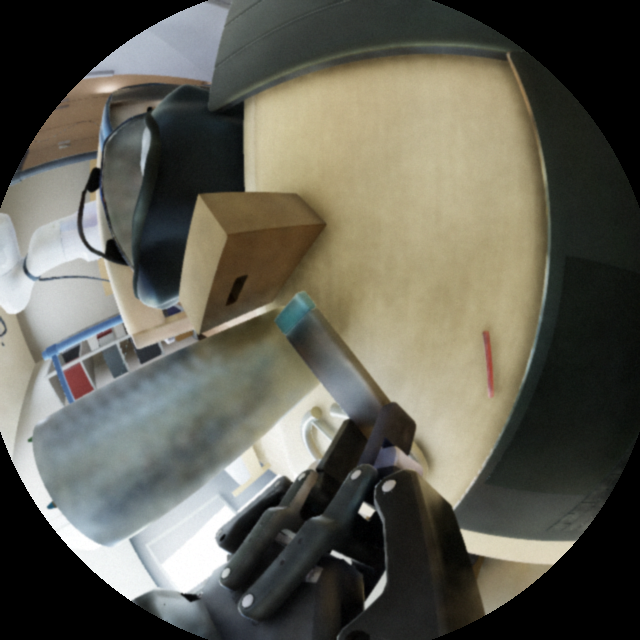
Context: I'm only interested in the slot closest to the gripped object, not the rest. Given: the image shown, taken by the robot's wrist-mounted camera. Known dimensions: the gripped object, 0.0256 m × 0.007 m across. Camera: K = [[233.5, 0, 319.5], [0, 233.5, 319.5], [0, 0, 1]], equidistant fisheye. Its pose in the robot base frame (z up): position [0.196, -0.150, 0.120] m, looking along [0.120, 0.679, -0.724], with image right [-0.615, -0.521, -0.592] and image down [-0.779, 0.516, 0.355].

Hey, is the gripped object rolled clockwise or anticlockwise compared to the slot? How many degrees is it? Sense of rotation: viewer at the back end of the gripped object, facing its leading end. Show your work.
Across its leading end, its midline runs from [276, 319] to [301, 290]
Matched to the slot, that would run from [278, 318] to [299, 291]
So it's rolled about 6° clockwise
Answer: clockwise, 6°

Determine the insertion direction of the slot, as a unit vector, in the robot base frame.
[1.00, 0.00, 0.00]

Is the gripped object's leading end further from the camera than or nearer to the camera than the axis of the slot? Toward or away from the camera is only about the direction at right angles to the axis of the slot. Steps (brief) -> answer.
Leading end at [287, 305], slot at [235, 291]
Gap along the axis ≈ 27.8 mm
Pushed straight in, it lands at [259, 267]
Its miss has a component of 5.4 px nearer to the camera
Scale that way ≈ 0.75 px/mm
Offset = 5.4 / 0.75 = 7.2 mm
Answer: nearer

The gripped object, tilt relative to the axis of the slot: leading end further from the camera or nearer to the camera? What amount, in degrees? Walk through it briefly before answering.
If it were straight, the gripped object would be seen about 75° from end-on
It's seen about 76° from end-on
Its back end leans 76 - 75 = 1° further from the camera, so its leading end points nearer to the camera
Answer: nearer, 1°

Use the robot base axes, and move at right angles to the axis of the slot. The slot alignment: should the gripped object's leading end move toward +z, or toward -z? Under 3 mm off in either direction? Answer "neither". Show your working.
Move to the right ≈ -18.6 mm, along [0.00, -0.62, -0.79]
Move further from the camera ≈ 7.2 mm, along [0.00, 0.79, -0.62]
z: -18.6 × -0.79 + 7.2 × -0.62 = 10.2 mm
Answer: +z

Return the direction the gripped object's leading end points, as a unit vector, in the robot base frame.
[1.00, -0.01, 0.01]

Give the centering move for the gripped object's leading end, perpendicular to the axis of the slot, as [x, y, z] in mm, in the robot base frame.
[0.0, 17.1, 10.2]

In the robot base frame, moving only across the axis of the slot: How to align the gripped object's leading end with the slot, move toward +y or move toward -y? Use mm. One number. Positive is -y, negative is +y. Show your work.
Move to the right ≈ -18.6 mm, along [0.00, -0.62, -0.79]
Move further from the camera ≈ 7.2 mm, along [0.00, 0.79, -0.62]
y: -18.6 × -0.62 + 7.2 × 0.79 = 17.2 mm
Answer: -17.2
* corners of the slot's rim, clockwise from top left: [236, 277], [248, 274], [235, 302], [224, 306]
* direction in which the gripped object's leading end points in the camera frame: [-0.61, -0.78, 0.11]
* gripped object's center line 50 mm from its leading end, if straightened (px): [347, 382]
